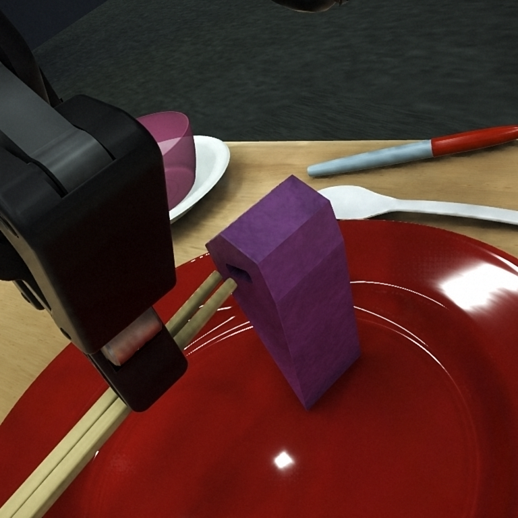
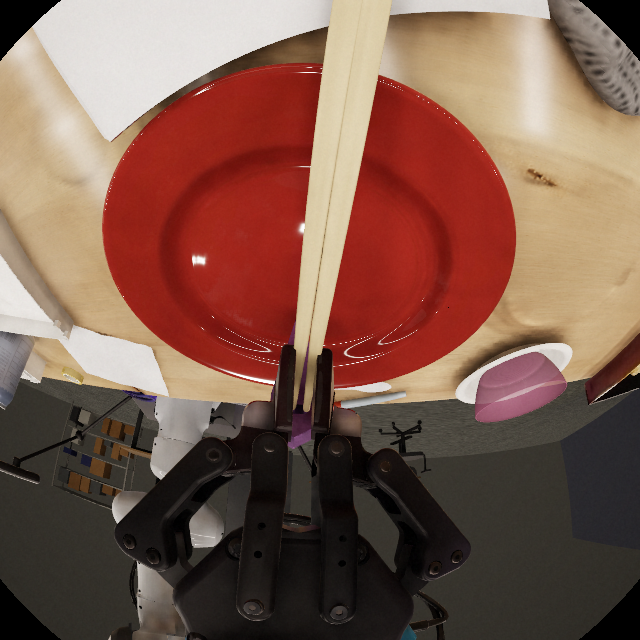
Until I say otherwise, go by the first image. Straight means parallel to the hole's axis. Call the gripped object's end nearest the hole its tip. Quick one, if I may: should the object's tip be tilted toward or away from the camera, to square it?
Away

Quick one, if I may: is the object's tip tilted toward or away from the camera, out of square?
Toward

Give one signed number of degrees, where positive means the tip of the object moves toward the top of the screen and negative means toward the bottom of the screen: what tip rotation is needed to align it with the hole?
-8

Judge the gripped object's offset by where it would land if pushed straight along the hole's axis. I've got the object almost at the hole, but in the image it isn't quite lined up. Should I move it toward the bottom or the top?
bottom

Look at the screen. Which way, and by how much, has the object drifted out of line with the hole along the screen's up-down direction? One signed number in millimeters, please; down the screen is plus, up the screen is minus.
-1.7 mm

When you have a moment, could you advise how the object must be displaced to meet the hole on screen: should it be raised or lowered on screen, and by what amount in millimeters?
Lowered, 1.7 mm

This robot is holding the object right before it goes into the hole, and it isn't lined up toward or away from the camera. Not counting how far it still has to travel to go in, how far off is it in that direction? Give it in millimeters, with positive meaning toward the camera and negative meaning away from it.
-1.4 mm

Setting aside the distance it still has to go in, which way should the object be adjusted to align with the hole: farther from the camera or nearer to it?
Nearer

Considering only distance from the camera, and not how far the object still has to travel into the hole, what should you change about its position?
Move it closer to the camera
